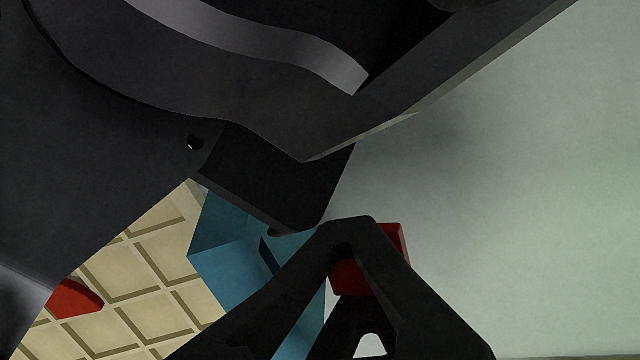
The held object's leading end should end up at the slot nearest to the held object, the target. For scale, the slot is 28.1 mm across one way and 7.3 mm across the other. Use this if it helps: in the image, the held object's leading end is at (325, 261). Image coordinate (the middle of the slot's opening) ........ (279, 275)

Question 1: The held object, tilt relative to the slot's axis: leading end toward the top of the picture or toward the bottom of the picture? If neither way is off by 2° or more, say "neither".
Up
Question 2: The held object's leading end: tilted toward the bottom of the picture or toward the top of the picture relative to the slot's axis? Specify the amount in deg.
Up, 15°
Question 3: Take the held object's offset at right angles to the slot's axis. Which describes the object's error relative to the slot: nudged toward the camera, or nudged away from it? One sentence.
It's nudged toward the camera.
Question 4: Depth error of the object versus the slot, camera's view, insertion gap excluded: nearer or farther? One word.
nearer
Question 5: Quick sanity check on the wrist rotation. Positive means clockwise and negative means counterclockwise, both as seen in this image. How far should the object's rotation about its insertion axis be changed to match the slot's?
-2°
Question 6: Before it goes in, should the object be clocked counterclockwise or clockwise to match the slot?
counterclockwise
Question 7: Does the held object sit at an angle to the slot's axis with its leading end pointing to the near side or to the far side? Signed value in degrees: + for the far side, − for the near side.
6
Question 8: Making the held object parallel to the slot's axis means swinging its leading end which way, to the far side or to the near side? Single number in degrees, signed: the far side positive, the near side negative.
-6
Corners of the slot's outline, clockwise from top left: (261, 235), (298, 296), (296, 313), (258, 251)
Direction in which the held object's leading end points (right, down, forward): [-0.93, 0.05, 0.37]
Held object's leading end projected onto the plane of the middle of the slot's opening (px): (274, 276)
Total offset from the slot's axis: 0.4 cm
